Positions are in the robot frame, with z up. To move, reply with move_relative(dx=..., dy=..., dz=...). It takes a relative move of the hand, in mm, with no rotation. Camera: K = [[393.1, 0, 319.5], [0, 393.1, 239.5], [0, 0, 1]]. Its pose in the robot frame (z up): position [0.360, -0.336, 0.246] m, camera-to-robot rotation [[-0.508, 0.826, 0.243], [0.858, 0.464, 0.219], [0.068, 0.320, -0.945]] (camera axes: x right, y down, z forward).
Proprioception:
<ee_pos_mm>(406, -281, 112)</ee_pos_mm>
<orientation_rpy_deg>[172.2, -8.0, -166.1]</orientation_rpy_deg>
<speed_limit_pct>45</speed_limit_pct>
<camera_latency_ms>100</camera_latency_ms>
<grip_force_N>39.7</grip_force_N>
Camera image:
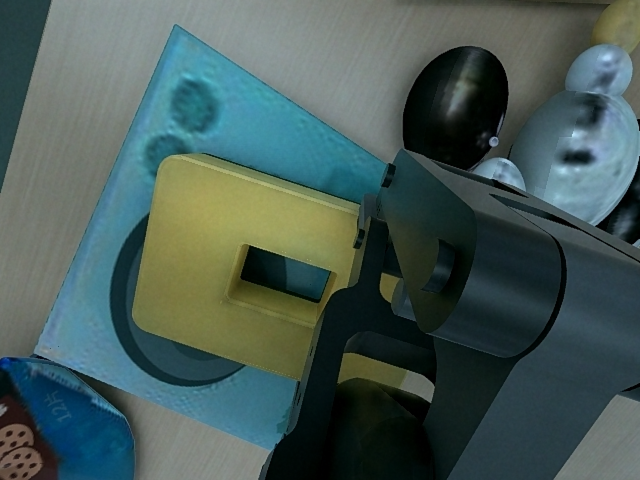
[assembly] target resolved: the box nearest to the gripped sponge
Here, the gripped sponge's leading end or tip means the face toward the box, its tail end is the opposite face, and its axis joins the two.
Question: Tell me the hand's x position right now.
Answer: 406 mm
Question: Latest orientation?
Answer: [172.2, -8.0, -166.1]
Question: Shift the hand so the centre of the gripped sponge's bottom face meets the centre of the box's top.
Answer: move_relative(dx=21, dy=-3, dz=-9)
